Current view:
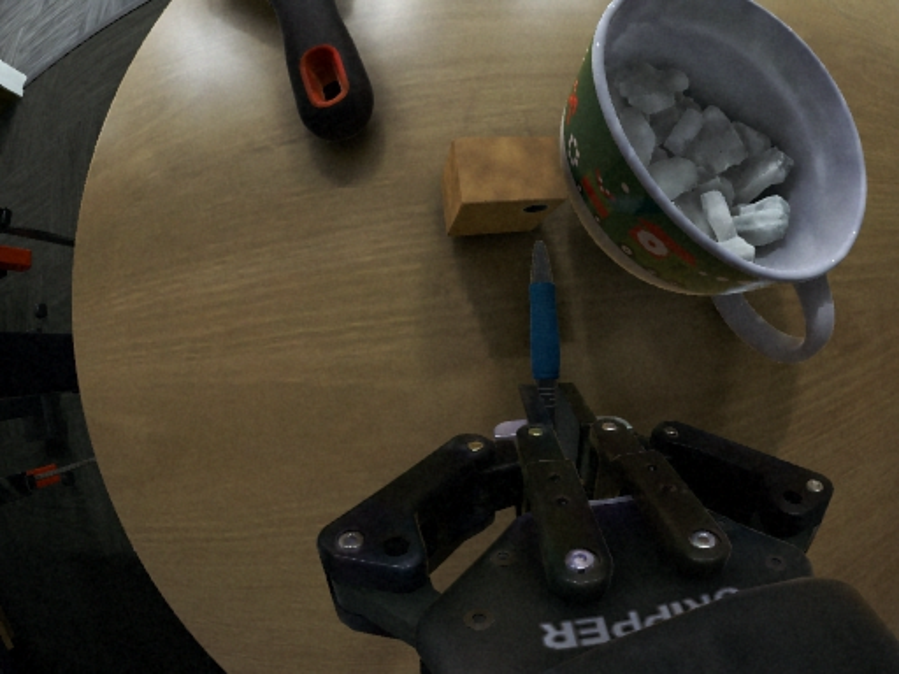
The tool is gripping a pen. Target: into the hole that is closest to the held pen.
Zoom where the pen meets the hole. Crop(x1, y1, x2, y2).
crop(440, 160, 620, 340)
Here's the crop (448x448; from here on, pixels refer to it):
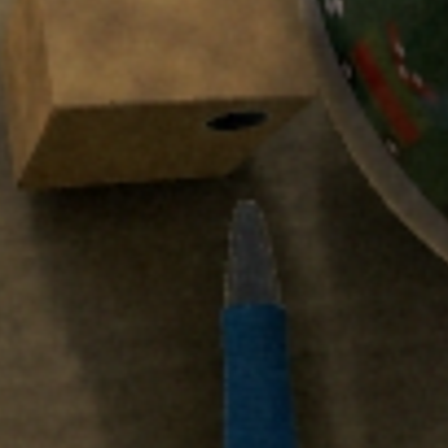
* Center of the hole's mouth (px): [237, 121]
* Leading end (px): [247, 203]
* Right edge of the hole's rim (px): [269, 116]
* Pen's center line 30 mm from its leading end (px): [256, 390]
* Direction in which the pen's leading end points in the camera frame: [-0.02, -1.00, 0.03]
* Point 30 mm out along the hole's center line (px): [267, 311]
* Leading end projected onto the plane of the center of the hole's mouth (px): [235, 134]

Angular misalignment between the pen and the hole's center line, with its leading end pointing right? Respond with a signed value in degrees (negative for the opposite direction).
5

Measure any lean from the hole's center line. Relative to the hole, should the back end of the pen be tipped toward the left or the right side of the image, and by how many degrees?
Toward the right side, 5 degrees

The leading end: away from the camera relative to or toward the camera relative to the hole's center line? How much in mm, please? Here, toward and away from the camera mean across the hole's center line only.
Unclear from this view: probably between 5 mm away and 16 mm away. I'd look again from closer, or from another side.

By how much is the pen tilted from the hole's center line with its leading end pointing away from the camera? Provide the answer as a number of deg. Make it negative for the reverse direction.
2
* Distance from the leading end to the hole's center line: 8 mm
